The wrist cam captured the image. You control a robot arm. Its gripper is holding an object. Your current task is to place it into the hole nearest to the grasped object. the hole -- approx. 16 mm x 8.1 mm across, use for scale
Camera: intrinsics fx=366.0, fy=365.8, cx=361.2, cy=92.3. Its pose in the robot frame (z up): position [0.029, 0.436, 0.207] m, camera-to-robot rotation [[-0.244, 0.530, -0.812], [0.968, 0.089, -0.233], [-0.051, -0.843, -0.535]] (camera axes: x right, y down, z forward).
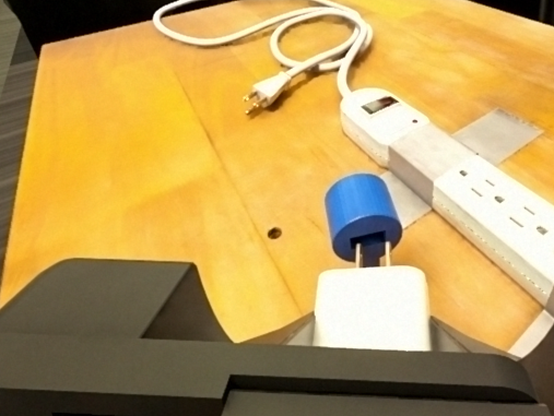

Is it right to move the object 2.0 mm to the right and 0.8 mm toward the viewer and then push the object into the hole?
No. That move goes the wrong way. Swing the object's rear end 16 deg to the right and 7 deg toward the viewer, pivoting on its leading end. Twist it 11 deg clockwise, as seen from its rear end. Move the object 2.0 mm to the left and 0.8 mm toward the viewer. Then slide it straight in.
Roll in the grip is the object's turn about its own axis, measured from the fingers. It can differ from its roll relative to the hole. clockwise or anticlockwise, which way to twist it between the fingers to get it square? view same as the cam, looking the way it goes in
clockwise
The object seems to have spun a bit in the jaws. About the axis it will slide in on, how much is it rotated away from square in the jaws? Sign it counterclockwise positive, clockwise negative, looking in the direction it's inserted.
13°
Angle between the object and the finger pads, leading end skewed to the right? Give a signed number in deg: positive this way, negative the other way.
0
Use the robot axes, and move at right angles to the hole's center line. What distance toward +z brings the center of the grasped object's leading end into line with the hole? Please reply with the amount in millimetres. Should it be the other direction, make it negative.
0.5
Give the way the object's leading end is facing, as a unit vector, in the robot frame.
[-0.97, -0.19, 0.15]
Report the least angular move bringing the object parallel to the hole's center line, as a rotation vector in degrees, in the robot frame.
[4, -8, 15]
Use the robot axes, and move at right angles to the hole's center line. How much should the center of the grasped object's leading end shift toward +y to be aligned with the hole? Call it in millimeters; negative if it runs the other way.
-1.9
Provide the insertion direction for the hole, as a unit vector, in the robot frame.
[-0.89, -0.45, 0.00]
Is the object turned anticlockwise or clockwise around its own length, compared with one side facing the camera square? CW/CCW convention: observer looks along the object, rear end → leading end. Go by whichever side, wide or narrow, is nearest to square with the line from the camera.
Anticlockwise
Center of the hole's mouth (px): (368, 240)
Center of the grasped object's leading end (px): (374, 244)
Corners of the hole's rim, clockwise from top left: (349, 238), (385, 230), (386, 241), (351, 249)
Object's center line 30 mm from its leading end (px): (373, 322)
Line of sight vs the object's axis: 64 deg
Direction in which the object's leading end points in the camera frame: [0.04, -0.66, 0.75]
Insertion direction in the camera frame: [-0.22, -0.51, 0.83]
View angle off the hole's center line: 55 deg
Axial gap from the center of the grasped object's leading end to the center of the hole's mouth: 2.3 mm
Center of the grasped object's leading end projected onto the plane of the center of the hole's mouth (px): (373, 239)
